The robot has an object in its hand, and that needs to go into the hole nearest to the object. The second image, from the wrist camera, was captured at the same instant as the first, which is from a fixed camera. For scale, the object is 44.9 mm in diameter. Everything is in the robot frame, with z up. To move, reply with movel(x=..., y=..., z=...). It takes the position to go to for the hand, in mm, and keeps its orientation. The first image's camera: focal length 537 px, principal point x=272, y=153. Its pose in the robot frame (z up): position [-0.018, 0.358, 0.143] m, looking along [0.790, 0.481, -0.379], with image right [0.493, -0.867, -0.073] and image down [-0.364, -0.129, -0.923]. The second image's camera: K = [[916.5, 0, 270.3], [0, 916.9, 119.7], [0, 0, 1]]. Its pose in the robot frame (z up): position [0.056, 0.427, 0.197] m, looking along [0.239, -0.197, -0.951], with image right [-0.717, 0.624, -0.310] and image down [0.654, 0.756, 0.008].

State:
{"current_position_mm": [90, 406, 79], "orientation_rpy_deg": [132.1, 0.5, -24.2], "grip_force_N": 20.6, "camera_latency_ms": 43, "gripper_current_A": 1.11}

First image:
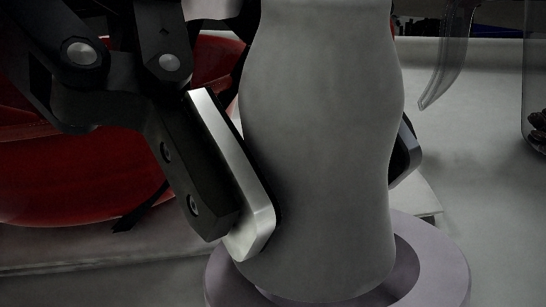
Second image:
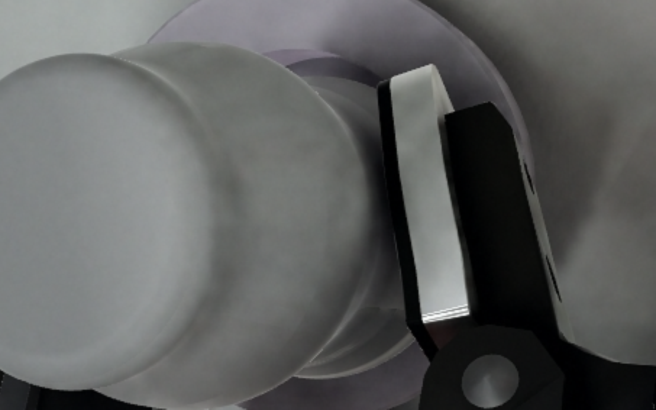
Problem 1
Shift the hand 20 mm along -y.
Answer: movel(x=90, y=386, z=79)

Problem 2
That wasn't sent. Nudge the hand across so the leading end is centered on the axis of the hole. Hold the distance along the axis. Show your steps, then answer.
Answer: Now at [90, 406, 79]
Move by [1, -6, 0]
x: 90 + 1 = 91
y: 406 - 6 = 400
z: 79 + 0 = 79
Answer: movel(x=91, y=400, z=79)

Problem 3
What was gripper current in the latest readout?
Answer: 1.11 A
